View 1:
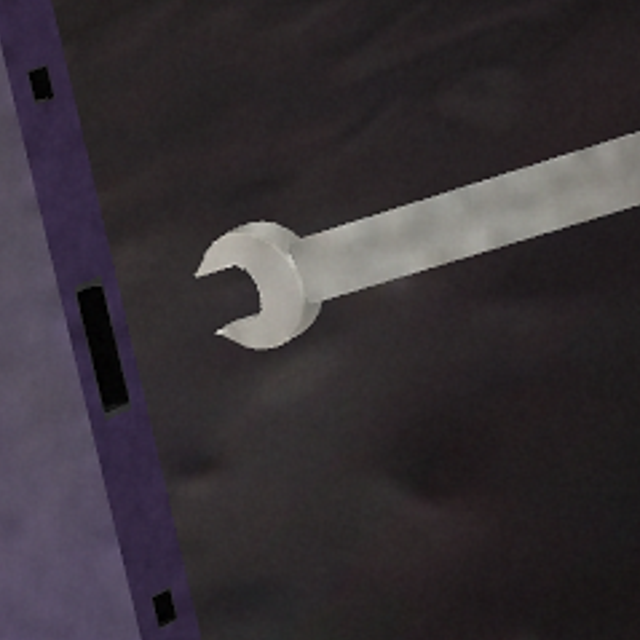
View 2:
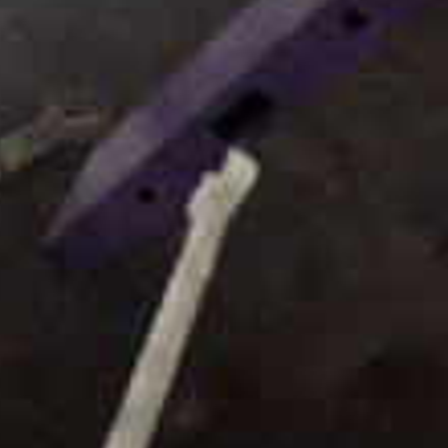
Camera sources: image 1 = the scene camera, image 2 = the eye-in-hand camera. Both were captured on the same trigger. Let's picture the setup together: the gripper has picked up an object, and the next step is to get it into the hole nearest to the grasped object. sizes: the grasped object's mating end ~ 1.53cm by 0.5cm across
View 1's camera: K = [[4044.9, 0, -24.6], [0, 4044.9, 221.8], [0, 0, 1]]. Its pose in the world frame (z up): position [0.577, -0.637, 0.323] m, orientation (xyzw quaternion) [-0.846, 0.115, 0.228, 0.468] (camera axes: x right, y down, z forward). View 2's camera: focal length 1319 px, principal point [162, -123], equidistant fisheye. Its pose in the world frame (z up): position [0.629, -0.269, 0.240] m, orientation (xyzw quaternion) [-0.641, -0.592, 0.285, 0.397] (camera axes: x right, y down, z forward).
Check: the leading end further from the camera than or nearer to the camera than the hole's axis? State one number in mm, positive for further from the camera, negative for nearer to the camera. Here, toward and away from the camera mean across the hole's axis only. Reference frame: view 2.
-4
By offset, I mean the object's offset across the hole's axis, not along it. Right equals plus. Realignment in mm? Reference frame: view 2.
-2 mm
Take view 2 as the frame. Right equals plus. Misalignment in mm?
2 mm
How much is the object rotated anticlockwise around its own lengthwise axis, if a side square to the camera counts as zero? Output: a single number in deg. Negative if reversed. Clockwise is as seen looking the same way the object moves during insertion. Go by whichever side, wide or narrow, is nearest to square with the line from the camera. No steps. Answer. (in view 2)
-20
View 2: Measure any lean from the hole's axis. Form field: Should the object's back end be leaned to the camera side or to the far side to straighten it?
The back end should be leaned 7° to the far side.
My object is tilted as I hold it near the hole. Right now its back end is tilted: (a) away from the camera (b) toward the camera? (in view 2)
b
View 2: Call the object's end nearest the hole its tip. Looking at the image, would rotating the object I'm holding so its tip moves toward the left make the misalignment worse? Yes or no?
Yes
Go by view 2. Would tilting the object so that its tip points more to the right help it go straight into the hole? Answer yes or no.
yes
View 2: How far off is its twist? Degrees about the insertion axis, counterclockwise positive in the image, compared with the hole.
+4
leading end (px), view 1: [213, 300]
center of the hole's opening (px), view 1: [103, 348]
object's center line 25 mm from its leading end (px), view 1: [371, 251]
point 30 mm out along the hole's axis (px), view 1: [296, 320]
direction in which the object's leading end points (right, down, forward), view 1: [-0.73, 0.25, 0.64]
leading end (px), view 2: [230, 166]
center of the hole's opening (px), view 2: [241, 116]
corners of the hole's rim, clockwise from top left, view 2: [207, 127], [255, 86], [277, 104], [229, 144]
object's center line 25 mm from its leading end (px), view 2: [200, 248]
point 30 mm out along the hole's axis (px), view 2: [198, 216]
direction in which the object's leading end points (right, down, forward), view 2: [0.25, -0.38, 0.89]
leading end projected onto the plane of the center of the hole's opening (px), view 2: [255, 107]
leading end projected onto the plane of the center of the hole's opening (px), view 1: [97, 317]
